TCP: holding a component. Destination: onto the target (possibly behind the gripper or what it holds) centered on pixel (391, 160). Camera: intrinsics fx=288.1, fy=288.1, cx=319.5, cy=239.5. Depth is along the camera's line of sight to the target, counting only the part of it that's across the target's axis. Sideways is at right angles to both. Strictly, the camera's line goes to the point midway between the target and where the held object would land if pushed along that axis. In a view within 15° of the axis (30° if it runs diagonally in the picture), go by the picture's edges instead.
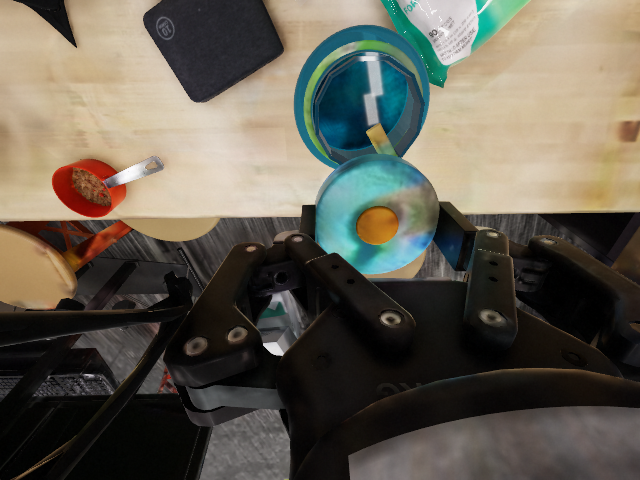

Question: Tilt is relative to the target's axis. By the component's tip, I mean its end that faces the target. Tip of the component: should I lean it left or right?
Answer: Right.

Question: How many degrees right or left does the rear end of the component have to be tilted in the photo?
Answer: 3° left.

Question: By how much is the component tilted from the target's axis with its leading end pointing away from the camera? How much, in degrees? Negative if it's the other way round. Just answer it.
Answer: 5

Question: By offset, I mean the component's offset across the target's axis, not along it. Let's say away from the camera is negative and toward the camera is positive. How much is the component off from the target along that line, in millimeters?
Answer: -17 mm

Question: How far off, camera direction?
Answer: 17 mm too far from the camera.

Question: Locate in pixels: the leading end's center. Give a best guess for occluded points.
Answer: (371, 212)

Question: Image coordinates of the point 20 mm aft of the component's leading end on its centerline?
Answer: (378, 226)

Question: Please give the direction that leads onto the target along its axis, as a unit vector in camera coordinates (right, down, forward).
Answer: [0.00, -0.55, 0.83]

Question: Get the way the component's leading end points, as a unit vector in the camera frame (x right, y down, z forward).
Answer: [-0.01, -0.47, 0.88]

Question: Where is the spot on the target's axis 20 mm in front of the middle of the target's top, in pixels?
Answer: (398, 173)

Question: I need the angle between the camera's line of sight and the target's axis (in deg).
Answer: 22°

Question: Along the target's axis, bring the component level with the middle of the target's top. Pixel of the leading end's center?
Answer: (367, 199)

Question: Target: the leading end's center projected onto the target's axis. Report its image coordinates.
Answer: (397, 171)
